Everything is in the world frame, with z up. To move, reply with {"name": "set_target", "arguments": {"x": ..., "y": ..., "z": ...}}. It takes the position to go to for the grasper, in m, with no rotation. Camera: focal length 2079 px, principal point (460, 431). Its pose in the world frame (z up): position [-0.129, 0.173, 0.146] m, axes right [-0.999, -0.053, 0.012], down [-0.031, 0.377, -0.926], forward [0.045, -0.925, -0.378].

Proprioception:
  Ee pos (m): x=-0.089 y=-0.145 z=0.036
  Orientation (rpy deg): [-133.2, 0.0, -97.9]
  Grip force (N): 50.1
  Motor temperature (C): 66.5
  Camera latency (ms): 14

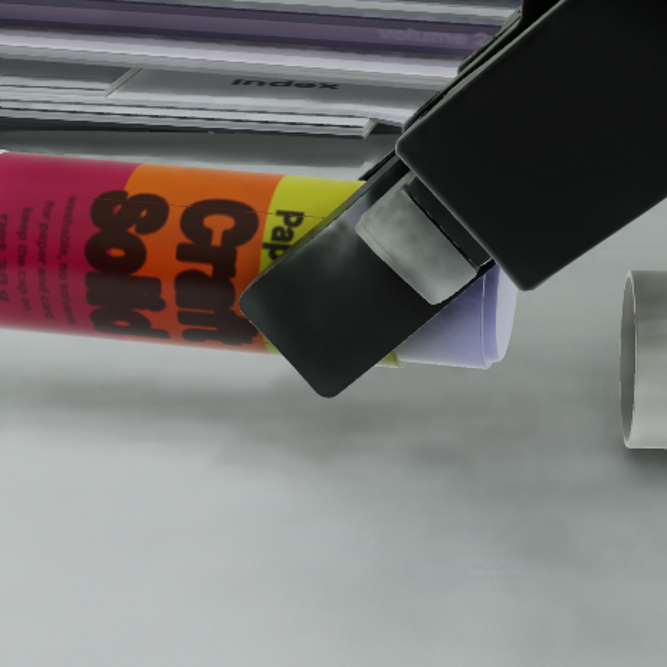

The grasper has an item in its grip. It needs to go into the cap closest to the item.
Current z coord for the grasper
0.036 m
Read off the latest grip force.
50.1 N
